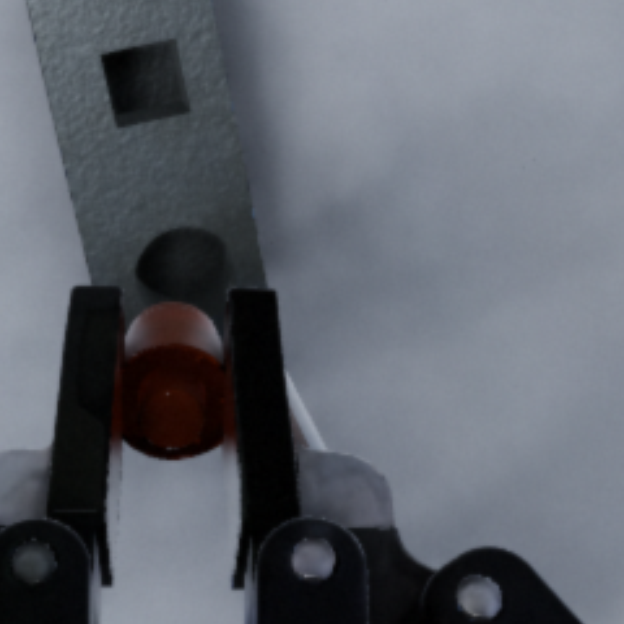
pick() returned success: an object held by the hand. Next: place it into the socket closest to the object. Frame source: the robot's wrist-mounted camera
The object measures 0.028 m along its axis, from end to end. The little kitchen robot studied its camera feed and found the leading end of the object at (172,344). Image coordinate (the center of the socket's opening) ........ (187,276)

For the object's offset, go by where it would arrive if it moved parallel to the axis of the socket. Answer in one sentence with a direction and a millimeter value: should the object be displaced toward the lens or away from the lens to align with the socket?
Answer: It should be displaced 4.4 mm away from the lens.
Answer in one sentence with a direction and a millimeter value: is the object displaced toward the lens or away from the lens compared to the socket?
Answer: It is displaced 4.4 mm toward the lens.
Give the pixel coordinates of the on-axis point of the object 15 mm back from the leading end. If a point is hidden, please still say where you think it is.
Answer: (172,381)
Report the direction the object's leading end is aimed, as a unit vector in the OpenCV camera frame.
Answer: [0.02, -0.16, 0.99]
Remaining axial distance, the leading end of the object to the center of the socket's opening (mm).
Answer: 42.0 mm
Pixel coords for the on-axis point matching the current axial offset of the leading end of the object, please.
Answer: (215,357)
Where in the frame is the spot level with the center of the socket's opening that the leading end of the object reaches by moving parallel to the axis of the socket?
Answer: (152,265)
